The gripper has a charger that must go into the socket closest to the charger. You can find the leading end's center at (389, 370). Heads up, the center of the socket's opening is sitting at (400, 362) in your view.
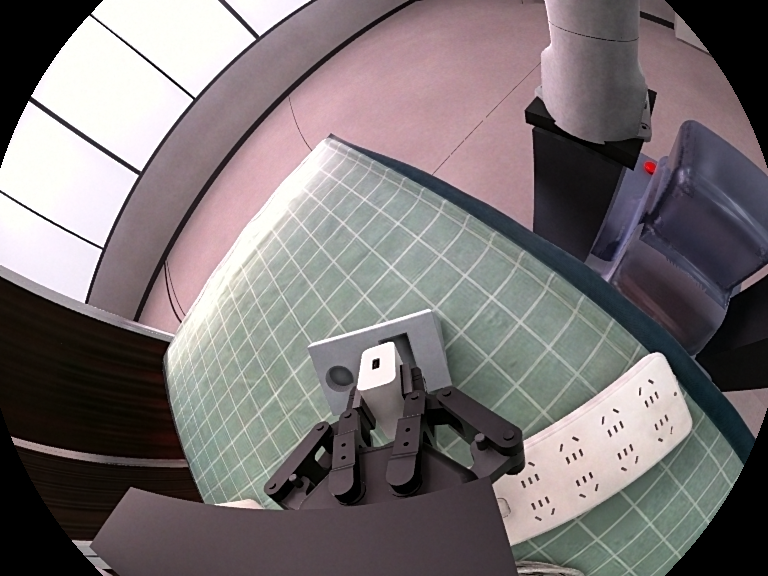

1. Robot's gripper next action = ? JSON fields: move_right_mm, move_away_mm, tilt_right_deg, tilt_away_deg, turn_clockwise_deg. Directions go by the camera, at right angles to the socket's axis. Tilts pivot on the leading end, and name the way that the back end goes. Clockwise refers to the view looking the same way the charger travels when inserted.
{"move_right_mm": 8.8, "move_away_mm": 1.2, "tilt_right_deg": -1, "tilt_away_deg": -17, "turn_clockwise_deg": 4}
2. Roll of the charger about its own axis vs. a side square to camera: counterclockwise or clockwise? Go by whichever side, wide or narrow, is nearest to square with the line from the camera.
counterclockwise
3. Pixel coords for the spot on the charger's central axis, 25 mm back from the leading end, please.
(390, 389)
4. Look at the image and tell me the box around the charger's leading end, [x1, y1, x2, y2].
[364, 341, 412, 395]
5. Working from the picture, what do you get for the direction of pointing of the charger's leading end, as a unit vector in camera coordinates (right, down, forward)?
[0.01, -0.31, 0.95]
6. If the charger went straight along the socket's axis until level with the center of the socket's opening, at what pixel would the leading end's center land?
(390, 361)
